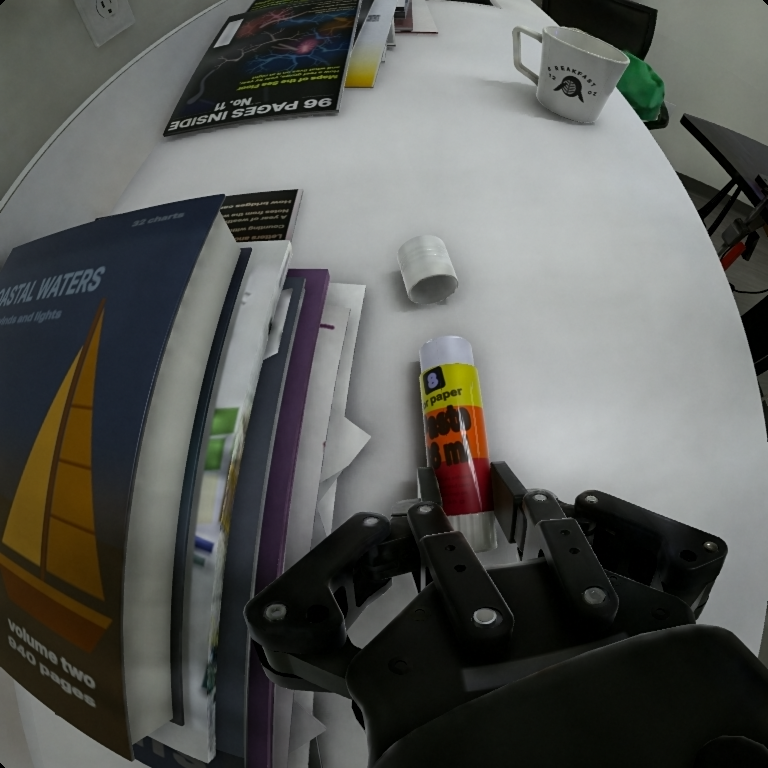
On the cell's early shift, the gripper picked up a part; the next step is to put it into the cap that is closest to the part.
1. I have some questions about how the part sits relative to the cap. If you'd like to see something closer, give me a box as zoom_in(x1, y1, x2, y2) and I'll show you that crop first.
zoom_in(290, 230, 630, 570)
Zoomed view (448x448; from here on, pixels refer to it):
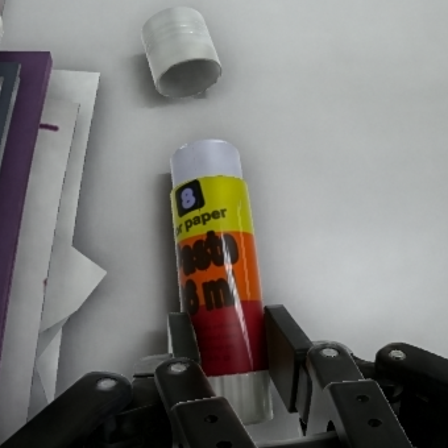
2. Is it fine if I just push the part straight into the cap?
Not yet. Swing the part's rear end 8° to the right, pivoting on its leading end. Move the part 3.1 mm to the right. Then slide it straight in.
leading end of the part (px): (203, 152)
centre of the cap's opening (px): (189, 79)
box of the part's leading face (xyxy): [173, 138, 234, 165]
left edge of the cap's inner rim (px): (158, 88)
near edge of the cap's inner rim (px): (183, 61)
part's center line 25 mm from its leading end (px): (211, 213)
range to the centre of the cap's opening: 20.8 cm
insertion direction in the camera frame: [-0.20, -0.92, 0.34]
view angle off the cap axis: 58°
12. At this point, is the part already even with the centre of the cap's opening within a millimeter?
no
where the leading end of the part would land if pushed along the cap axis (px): (182, 81)
